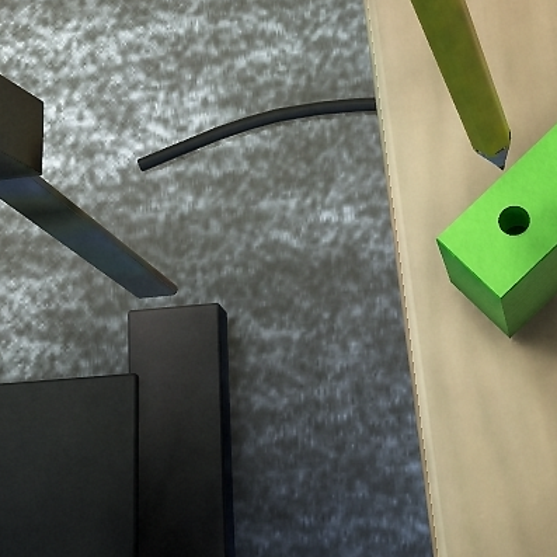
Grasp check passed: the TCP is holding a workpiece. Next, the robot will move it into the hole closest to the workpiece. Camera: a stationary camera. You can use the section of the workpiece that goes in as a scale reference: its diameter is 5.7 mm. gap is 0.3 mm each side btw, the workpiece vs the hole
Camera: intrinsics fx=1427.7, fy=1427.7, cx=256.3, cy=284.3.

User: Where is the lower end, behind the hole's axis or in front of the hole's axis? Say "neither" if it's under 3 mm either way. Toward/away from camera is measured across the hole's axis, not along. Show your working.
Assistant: Lower end at (502, 168), hole at (514, 220)
Gap along the axis ≈ 14.2 mm
Pushed straight in, it lands at (507, 194)
Its miss has a component of 27.0 px away from the viewer
Scale that way ≈ 4.67 px/mm
Offset = 27.0 / 4.67 = 5.8 mm
Final answer: Behind
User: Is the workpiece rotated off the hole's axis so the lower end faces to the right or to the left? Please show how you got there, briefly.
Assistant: Lower end at (502, 168)
50 mm back along its center line: (461, 61)
If it were straight, that would be at (481, 55)
The difference has a component of 21.0 px to the left
At about 6.35 px/mm, that's 21.0 / 6.35 = 3.3 mm
Its top leans asin(3.3 / 50) = 4° that way, so its lower end points to the right
Final answer: Right
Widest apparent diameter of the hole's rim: 32 px
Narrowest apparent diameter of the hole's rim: 29 px
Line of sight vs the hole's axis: 20°
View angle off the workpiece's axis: 22°
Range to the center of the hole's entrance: 29.1 cm
